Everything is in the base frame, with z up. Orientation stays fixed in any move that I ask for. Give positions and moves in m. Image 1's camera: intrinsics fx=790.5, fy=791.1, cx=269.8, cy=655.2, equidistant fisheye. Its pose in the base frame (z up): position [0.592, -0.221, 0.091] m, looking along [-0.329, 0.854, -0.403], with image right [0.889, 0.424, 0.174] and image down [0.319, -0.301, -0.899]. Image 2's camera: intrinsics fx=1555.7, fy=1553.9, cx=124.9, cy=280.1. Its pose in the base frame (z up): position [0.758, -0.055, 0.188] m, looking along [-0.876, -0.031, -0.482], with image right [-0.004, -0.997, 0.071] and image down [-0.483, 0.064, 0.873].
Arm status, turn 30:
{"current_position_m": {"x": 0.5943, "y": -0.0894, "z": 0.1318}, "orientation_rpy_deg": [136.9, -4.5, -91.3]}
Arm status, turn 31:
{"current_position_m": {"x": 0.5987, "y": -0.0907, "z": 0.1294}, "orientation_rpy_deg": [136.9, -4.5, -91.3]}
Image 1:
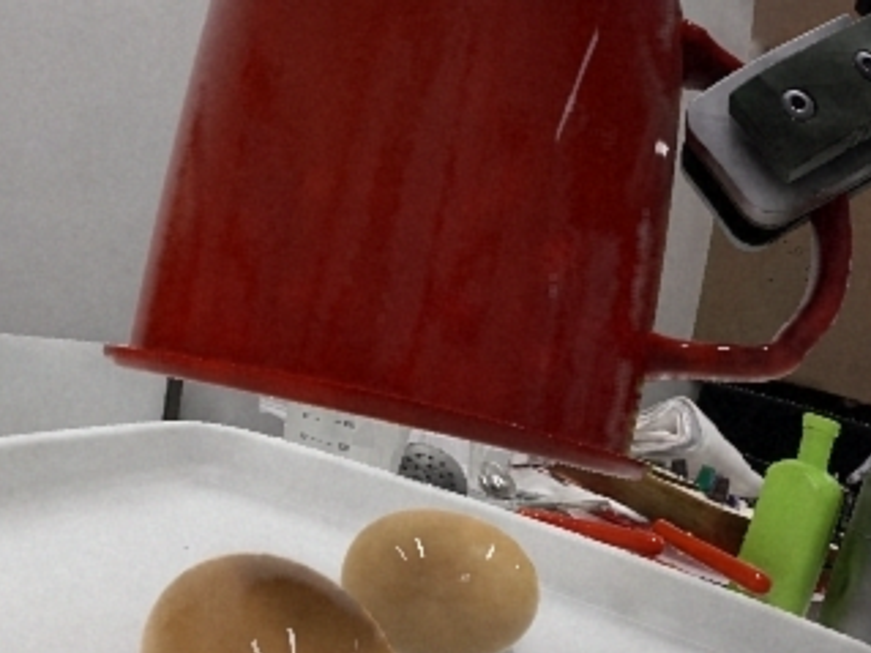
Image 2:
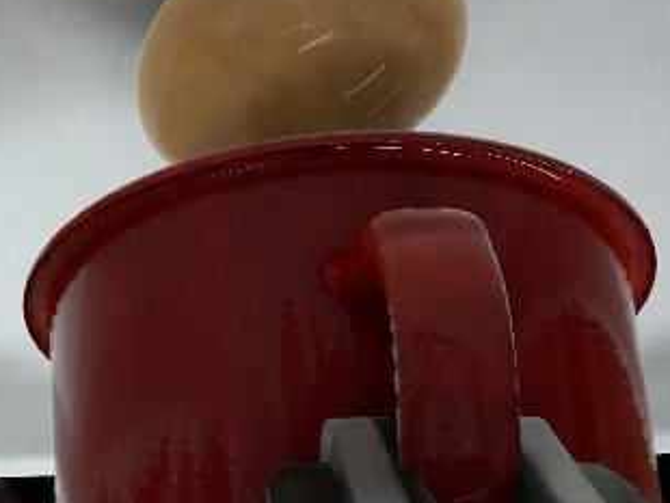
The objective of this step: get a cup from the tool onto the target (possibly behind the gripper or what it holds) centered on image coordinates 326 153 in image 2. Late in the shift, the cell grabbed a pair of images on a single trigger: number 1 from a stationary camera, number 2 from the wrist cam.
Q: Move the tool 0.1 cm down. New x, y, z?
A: {"x": 0.5987, "y": -0.0907, "z": 0.1284}
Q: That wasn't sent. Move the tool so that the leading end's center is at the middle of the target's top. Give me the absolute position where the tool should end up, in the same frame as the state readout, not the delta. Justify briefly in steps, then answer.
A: Now at {"x": 0.5987, "y": -0.0907, "z": 0.1294}
Move by {"x": -0.0088, "y": -0.0045, "z": -0.0299}
x: 0.5987 - 0.0088 = 0.5899
y: -0.0907 - 0.0045 = -0.0952
z: 0.1294 - 0.0299 = 0.0995
Answer: {"x": 0.5899, "y": -0.0952, "z": 0.0995}
